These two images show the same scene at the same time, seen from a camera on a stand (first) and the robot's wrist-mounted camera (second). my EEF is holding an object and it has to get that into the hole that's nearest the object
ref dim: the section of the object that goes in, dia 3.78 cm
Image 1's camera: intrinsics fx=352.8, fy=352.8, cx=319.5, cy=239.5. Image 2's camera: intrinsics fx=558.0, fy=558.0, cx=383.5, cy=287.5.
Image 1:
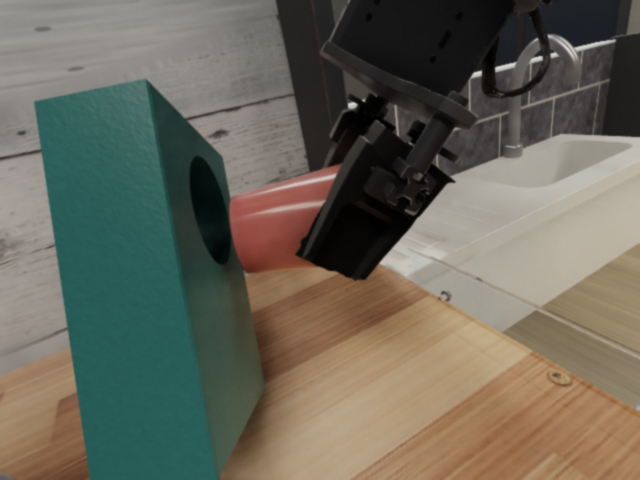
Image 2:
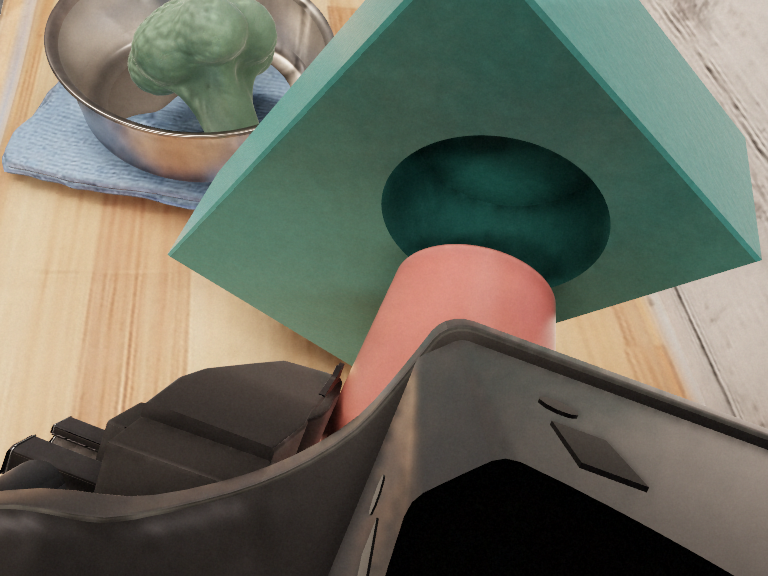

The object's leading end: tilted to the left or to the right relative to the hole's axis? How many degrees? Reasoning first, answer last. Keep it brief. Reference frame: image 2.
Leading end at [473, 294]
10 mm back along its center line: [463, 336]
If it were straight, that would be at [464, 336]
The difference has a component of 0.4 px to the left
At about 5.19 px/mm, that's 0.4 / 5.19 = 0.1 mm
Its rear end leans asin(0.1 / 10) = 1° that way, so its leading end points to the right
Answer: 1° right

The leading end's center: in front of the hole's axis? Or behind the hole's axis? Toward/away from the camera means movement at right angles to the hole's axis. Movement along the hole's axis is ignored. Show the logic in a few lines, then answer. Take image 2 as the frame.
Image 2: leading end at [473, 294], hole at [489, 226]
Image 1: leading end at [241, 235], hole at [212, 211]
Let g be the gap along the axis, d the offset away from image 2's camera, and s the offset to the right in image 2
s ≈ -0.3 mm
In image 2 it looks 14.3 mm out along the axis: 0.75 g + 0.67 d = 14.3
In image 1 it looks 11.9 mm across the axis (down is positive): 0.89 d - 0.46 s = 11.9
Solving: g = 7.3 mm, d = 13.2 mm
Answer: behind
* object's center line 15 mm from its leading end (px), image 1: [276, 228]
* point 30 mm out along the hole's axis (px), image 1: [287, 196]
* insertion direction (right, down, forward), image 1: [-0.98, 0.20, 0.01]
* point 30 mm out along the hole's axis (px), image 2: [460, 361]
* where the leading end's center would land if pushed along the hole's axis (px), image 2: [479, 266]
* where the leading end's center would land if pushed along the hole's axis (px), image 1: [223, 238]
